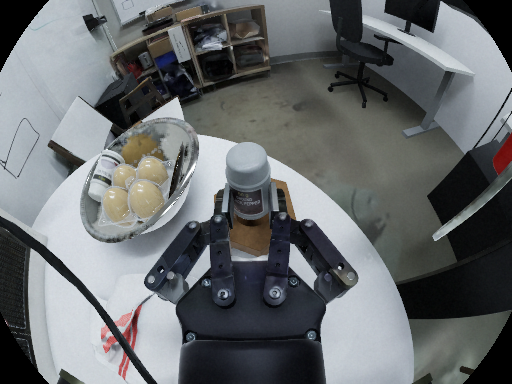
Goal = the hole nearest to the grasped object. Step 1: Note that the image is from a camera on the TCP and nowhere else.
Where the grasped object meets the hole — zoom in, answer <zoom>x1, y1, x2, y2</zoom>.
<zoom>160, 120, 290, 250</zoom>
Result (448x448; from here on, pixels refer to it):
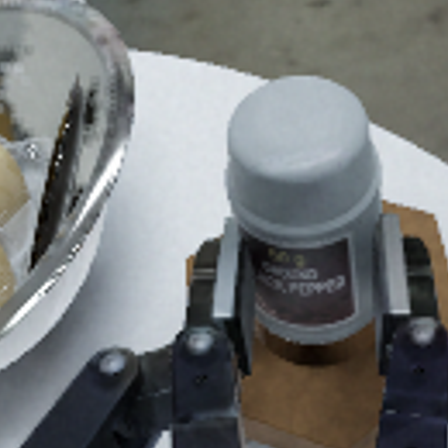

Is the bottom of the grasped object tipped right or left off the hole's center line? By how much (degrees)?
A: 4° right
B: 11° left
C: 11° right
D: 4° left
D

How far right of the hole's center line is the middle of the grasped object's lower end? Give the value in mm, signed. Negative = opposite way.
0.8

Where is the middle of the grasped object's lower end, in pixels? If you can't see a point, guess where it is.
x=316, y=278

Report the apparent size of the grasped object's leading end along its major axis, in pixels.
146 px

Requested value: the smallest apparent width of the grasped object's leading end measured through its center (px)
126 px

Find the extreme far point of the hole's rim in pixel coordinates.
x=304, y=242

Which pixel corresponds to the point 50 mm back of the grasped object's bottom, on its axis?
x=303, y=173

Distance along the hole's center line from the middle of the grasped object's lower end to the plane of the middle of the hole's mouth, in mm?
14.7 mm
